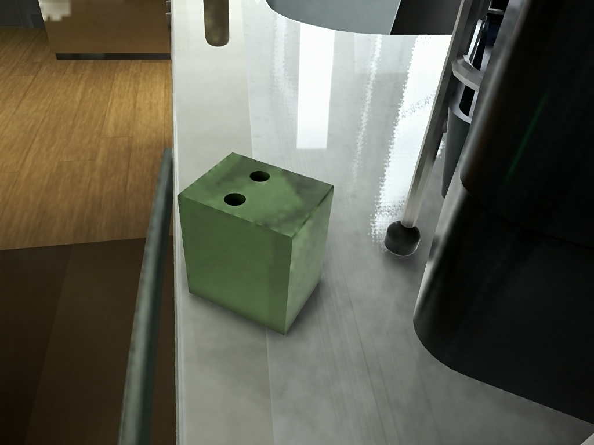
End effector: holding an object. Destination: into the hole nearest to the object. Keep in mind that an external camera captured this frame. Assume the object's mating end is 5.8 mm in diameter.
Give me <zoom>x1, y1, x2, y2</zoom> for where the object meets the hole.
<zoom>70, 30, 300, 260</zoom>
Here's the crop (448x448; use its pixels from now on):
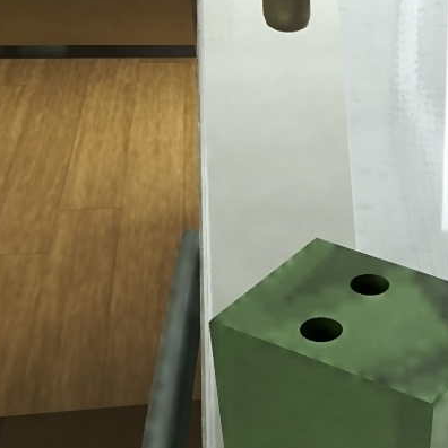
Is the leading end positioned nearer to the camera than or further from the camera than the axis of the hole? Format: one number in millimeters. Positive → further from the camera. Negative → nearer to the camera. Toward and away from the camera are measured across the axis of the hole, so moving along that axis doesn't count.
1.9
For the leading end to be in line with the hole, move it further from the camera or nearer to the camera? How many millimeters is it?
1.9 mm nearer
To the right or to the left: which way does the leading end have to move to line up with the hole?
Right
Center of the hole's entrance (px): [321, 329]
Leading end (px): [287, 27]
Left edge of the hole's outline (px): [299, 330]
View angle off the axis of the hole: 54°
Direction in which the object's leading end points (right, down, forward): [-0.08, 0.77, 0.63]
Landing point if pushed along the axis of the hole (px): [299, 322]
